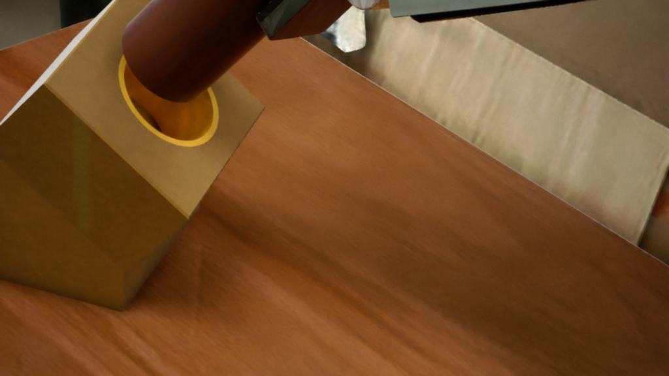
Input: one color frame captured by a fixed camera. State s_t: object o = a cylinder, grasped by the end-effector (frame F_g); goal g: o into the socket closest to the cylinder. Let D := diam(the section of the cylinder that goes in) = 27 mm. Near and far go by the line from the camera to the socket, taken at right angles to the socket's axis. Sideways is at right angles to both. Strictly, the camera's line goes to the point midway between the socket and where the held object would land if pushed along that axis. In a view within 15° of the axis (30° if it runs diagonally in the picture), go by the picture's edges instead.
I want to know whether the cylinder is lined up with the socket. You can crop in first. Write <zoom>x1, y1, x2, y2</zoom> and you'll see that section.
<zoom>20, 0, 250, 230</zoom>
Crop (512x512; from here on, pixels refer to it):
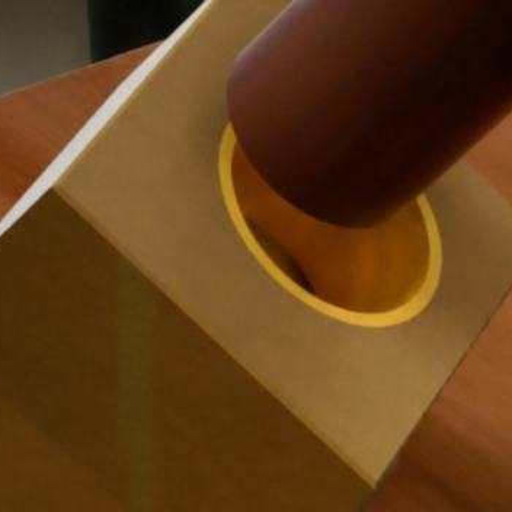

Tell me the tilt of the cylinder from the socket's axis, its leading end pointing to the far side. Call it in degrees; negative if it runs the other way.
1

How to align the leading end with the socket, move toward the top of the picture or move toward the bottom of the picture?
Down

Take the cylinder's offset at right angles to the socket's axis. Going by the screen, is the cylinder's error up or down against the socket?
The error is up on the screen.
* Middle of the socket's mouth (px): (332, 209)
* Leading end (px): (321, 132)
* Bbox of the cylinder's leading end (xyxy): [225, 36, 414, 230]
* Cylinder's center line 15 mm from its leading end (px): (391, 66)
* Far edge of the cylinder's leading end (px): (375, 84)
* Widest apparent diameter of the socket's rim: 240 px
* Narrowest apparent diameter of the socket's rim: 154 px
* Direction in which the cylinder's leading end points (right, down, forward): [-0.61, 0.48, 0.64]
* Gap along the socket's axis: 7 mm
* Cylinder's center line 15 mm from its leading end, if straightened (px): (393, 66)
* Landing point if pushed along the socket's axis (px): (289, 161)
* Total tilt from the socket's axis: 1°
